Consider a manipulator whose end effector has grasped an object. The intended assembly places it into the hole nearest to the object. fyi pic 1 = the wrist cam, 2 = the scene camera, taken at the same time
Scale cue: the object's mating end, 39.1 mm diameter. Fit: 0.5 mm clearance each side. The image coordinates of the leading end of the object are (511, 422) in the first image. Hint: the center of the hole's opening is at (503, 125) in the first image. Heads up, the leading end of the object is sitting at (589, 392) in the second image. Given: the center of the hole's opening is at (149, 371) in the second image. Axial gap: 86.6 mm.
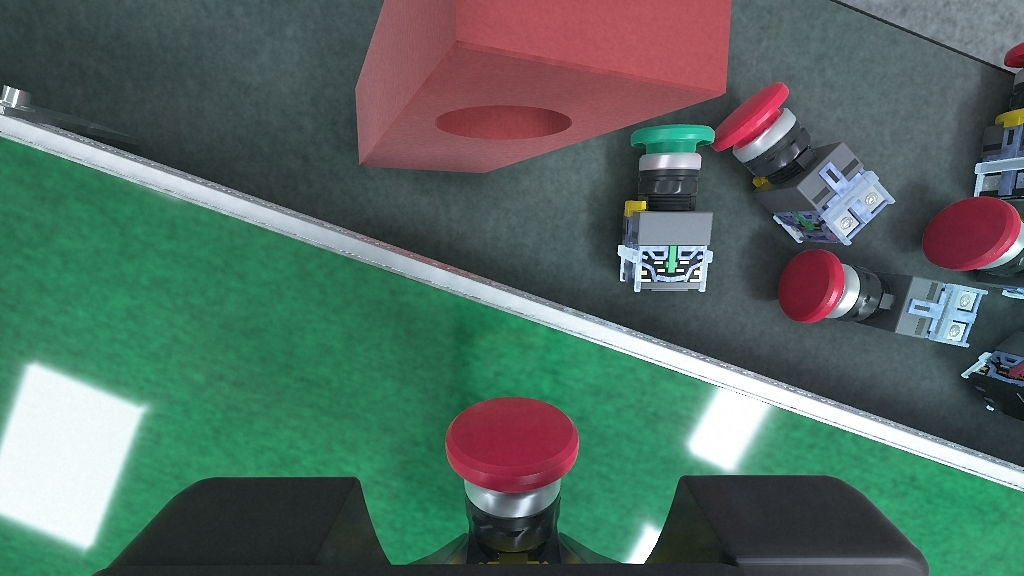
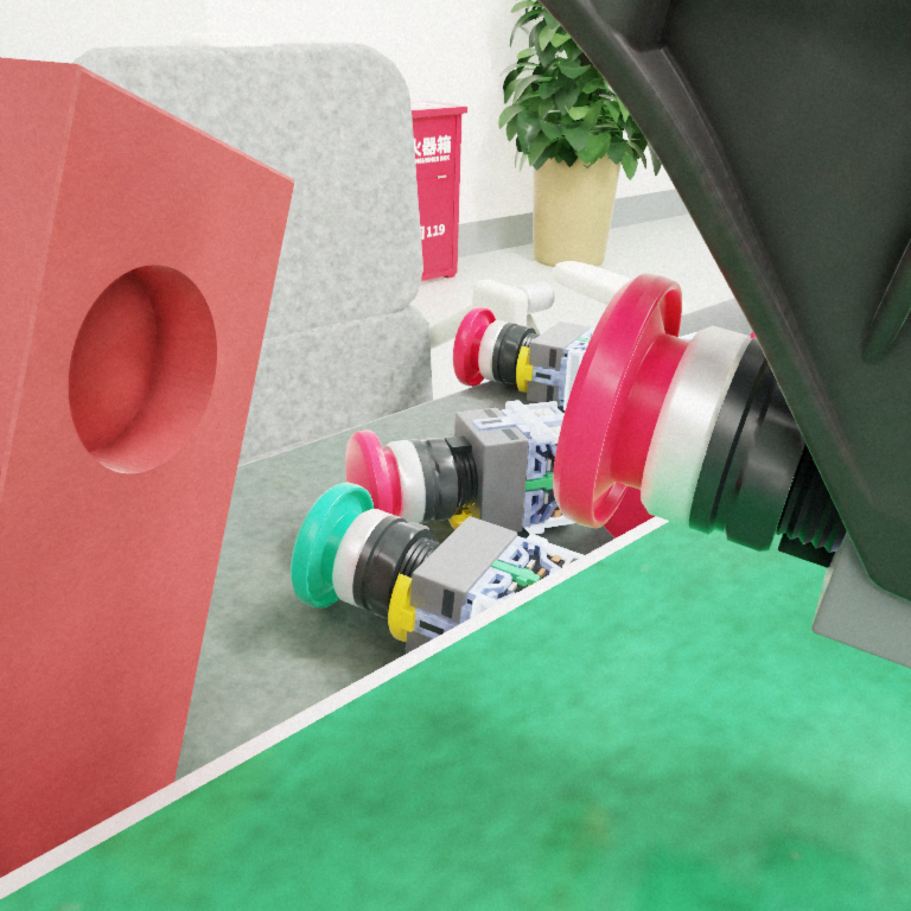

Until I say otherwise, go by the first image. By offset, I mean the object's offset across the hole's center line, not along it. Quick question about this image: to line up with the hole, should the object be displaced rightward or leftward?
It should be displaced leftward.
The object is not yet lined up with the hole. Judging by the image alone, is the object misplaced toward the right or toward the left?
Toward the right
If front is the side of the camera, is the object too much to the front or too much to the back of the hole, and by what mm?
Too much to the front, 12.7 mm.
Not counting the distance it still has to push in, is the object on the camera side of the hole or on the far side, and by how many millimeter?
On the camera side, 12.7 mm.
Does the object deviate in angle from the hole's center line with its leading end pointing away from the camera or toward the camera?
Toward
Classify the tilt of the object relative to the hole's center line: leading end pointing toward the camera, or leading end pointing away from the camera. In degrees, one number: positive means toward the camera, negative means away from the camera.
7
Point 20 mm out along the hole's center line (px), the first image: (504, 194)
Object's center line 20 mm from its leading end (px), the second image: (717, 432)
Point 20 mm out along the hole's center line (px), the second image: (234, 390)
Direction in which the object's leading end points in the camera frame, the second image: [-0.89, -0.31, 0.33]
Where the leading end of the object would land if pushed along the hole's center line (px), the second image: (149, 304)
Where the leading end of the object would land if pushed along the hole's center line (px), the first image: (510, 113)
